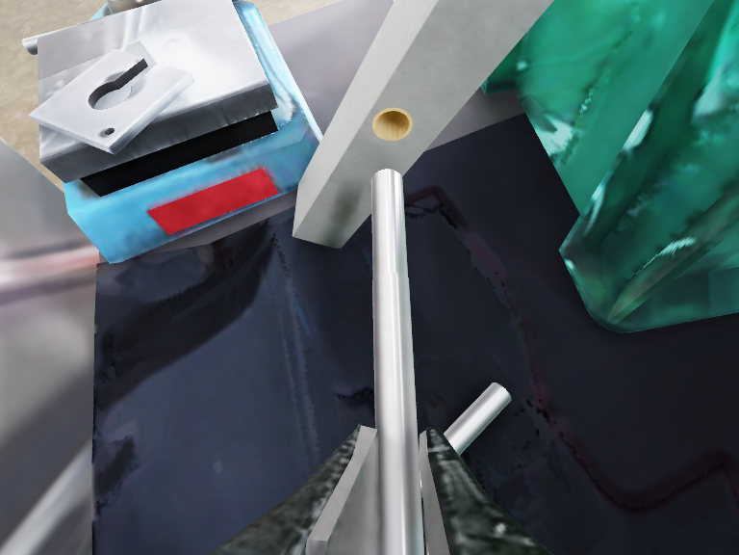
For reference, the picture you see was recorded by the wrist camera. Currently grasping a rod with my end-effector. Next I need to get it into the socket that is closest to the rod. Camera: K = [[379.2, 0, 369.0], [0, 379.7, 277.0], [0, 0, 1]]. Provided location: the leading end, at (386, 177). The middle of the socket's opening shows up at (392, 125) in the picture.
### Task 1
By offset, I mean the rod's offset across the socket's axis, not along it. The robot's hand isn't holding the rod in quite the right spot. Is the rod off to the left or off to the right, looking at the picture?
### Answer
It's off to the left.
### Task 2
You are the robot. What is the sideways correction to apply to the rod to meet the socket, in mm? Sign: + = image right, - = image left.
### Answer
+2.3 mm
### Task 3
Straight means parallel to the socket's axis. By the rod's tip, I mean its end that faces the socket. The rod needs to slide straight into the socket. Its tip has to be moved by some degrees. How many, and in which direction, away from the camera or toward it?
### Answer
6 degrees, away from the camera.
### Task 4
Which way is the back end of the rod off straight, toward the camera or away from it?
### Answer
Away from the camera, by 6°.
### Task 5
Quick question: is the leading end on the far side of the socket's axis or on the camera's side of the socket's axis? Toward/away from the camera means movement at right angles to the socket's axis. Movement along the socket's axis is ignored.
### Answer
far side
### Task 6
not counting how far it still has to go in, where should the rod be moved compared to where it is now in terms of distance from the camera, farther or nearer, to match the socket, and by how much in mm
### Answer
nearer, 1.7 mm
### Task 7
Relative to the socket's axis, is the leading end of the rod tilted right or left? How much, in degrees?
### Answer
left, 1 degree
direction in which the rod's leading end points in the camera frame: [-0.01, -0.93, 0.37]
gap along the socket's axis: 21.8 mm
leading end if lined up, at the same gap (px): (393, 173)
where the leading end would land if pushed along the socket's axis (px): (385, 129)
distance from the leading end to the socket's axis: 2.8 mm
